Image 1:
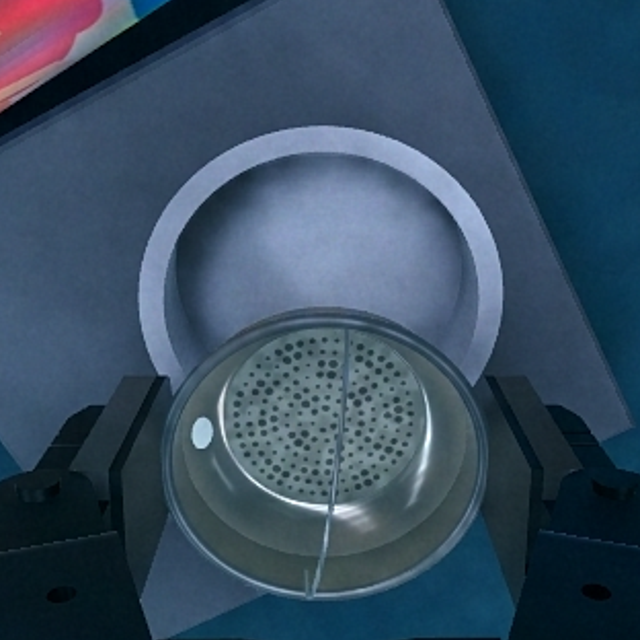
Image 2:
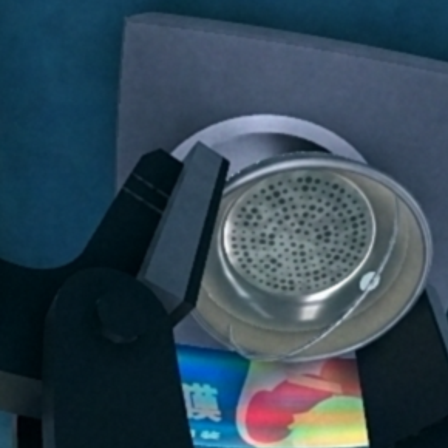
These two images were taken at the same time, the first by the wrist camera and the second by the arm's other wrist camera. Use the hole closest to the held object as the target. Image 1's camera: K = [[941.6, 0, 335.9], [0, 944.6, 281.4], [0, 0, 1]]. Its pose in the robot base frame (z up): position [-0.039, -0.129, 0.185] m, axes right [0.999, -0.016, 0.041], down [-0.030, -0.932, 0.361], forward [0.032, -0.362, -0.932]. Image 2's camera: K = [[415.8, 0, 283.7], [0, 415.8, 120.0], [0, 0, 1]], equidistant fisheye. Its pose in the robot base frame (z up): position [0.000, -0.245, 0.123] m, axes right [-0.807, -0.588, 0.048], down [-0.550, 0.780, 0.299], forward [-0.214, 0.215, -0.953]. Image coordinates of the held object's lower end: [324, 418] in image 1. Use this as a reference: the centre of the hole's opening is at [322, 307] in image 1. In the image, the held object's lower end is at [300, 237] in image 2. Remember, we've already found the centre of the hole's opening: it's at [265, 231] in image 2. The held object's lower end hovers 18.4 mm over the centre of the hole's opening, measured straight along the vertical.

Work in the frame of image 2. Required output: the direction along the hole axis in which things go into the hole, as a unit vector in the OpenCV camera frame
[-0.05, -0.30, 0.95]

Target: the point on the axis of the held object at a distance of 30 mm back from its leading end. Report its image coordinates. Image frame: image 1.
[327, 528]

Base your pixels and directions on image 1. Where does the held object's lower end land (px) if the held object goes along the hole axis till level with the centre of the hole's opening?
[321, 369]

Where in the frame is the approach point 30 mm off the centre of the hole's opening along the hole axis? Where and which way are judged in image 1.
[327, 383]

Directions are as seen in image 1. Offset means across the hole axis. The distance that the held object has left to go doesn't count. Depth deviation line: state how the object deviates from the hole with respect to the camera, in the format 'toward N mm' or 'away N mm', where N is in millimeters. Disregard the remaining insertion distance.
away 13 mm

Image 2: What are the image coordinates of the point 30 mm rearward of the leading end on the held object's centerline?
[318, 334]

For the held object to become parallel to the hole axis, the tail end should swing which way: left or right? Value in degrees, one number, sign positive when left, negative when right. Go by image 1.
-1.0

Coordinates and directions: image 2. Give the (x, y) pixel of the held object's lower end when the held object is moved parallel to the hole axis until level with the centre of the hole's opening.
[294, 199]

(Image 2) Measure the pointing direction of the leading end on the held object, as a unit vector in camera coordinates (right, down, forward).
[-0.07, -0.30, 0.95]

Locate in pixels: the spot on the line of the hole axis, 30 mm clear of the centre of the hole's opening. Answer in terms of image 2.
[266, 306]
